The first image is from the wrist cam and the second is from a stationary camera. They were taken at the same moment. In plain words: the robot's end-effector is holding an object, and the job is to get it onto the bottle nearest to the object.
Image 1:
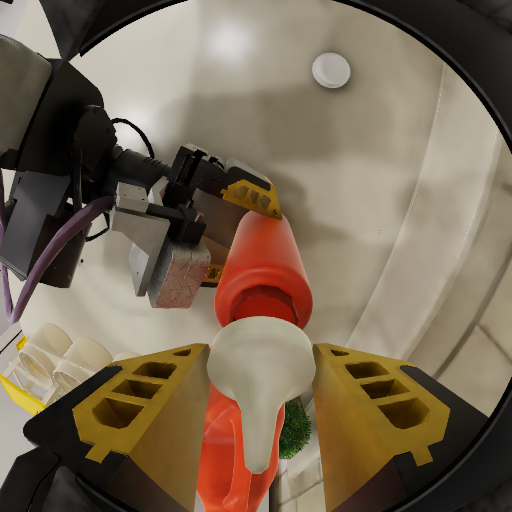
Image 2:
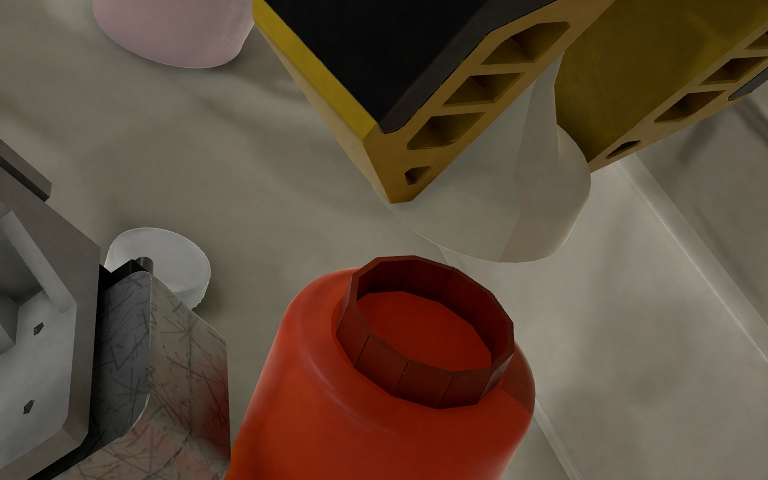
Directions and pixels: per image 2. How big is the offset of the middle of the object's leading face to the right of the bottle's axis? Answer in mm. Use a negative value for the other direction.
-4.0

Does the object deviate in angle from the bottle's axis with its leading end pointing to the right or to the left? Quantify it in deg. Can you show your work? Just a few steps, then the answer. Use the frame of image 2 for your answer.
Leading end at (466, 194)
10 mm back along its center line: (485, 151)
If it were straight, that would be at (487, 151)
The difference has a component of 1.0 px to the left
At about 5.55 px/mm, that's 1.0 / 5.55 = 0.2 mm
Its tail end leans asin(0.2 / 10) = 1° that way, so its leading end points to the right
Answer: 1° right

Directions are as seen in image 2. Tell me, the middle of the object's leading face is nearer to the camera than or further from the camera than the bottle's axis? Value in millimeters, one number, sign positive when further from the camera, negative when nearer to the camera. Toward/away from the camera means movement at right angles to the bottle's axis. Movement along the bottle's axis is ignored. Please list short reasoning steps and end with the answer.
Image 2: leading end at (466, 194), bottle at (433, 312)
Image 1: leading end at (261, 354), bottle at (263, 323)
Let g be the gap along the axis, d the offset away from image 2's camera, and s the offset to the right in image 2
s ≈ -4.0 mm
In image 2 it looks 22.2 mm out along the axis: 0.8 g + 0.59 d + 0.01 s = 22.2
In image 1 it looks 12.5 mm out along the axis: 0.62 g - 0.47 d + 0.63 s = 12.5
Solving: g = 26.0 mm, d = 2.4 mm
Answer: +2.4

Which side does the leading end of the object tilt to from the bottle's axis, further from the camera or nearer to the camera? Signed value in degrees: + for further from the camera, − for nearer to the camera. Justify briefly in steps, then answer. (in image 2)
Leading end at (466, 194)
10 mm back along its center line: (485, 151)
If it were straight, that would be at (487, 151)
The difference has a component of 0.2 px nearer to the camera
At about 2.72 px/mm, that's 0.2 / 2.72 = 0.1 mm
Its tail end leans asin(0.1 / 10) = 1° that way, so its leading end points further from the camera
Answer: +1
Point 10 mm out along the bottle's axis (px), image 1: (263, 336)
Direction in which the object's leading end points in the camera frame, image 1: [0.04, -0.38, 0.92]
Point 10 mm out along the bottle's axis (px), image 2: (452, 274)
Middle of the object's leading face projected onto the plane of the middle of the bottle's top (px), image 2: (418, 297)
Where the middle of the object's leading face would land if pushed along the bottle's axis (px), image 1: (262, 316)

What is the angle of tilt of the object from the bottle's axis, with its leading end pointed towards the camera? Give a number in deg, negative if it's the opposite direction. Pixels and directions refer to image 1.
-1

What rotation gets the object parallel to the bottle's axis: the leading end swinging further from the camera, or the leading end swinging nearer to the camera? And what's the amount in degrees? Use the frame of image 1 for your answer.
1° nearer

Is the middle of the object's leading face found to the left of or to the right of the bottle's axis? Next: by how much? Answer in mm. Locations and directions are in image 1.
0.6 mm left
